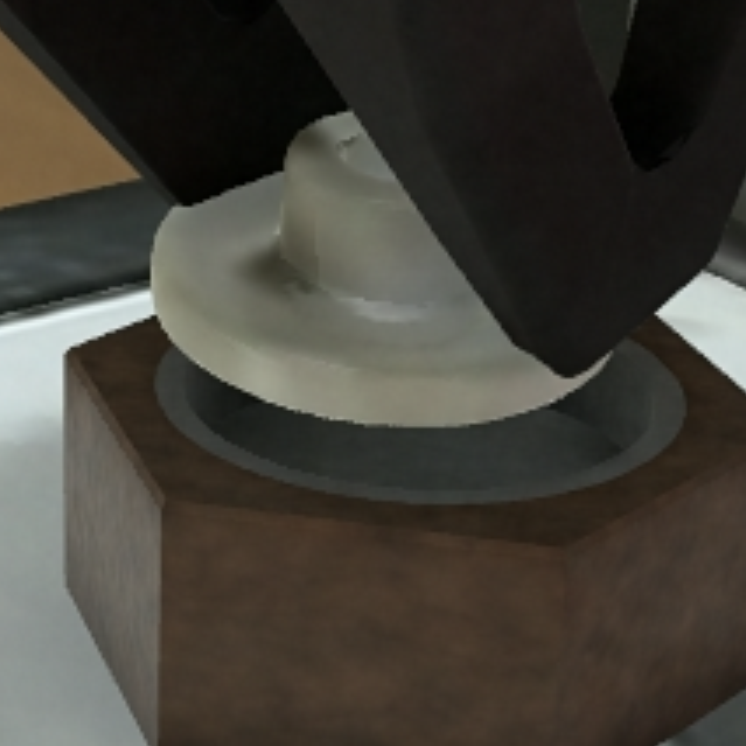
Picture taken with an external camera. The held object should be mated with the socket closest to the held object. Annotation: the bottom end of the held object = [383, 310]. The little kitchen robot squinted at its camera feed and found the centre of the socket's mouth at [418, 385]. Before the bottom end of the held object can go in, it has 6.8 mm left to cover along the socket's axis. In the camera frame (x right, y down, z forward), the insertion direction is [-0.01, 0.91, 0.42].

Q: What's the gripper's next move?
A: Swing the held object's back end 3° left and 7° farther from the camera, pivoting on its bottom. Shift the held object 2.5 mm right and 3.8 mm farther from the camera. Then slide it straight in.
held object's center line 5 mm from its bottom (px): [390, 241]
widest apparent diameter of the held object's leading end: 469 px
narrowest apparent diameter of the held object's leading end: 232 px
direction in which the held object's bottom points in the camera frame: [-0.04, 0.85, 0.53]
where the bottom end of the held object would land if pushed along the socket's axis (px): [378, 407]
